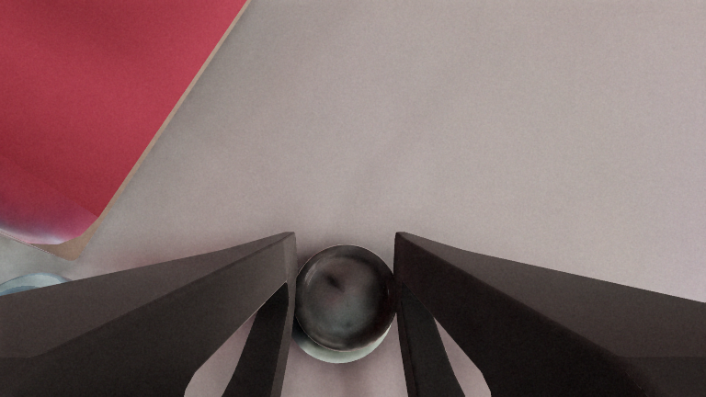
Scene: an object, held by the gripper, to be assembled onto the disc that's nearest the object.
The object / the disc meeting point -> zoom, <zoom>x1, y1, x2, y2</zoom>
<zoom>230, 197, 430, 397</zoom>
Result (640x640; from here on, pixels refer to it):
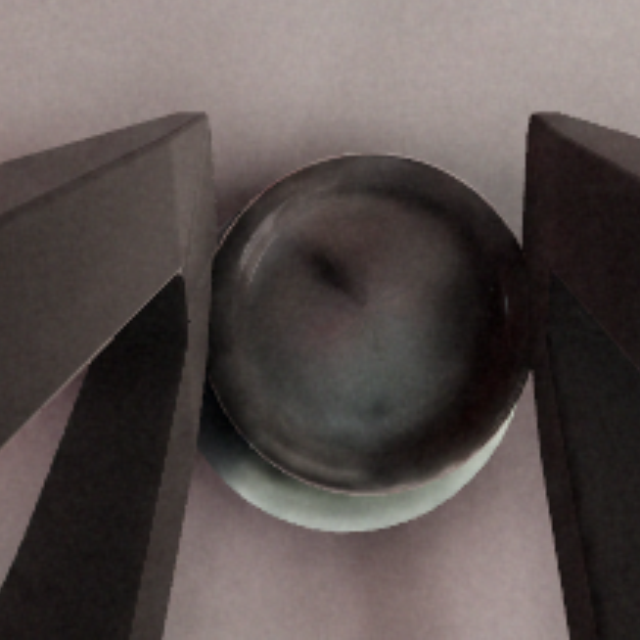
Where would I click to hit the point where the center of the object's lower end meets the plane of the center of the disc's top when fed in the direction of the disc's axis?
x=369, y=326
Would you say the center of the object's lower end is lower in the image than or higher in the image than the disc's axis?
higher
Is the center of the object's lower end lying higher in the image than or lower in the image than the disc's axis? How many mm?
higher, 0.8 mm
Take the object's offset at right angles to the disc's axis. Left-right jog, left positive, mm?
1.8 mm
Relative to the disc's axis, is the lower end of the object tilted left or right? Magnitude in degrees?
right, 1°
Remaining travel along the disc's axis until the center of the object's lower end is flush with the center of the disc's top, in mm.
Hard to tell from nearly end-on: roughly 0 to 11 mm. A look from the side would settle it.
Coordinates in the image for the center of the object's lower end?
x=369, y=318
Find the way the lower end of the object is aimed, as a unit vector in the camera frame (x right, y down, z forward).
[0.00, 0.47, 0.88]
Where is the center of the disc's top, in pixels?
x=348, y=336
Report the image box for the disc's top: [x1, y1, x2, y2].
[173, 168, 524, 527]
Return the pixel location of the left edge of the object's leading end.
x=204, y=318
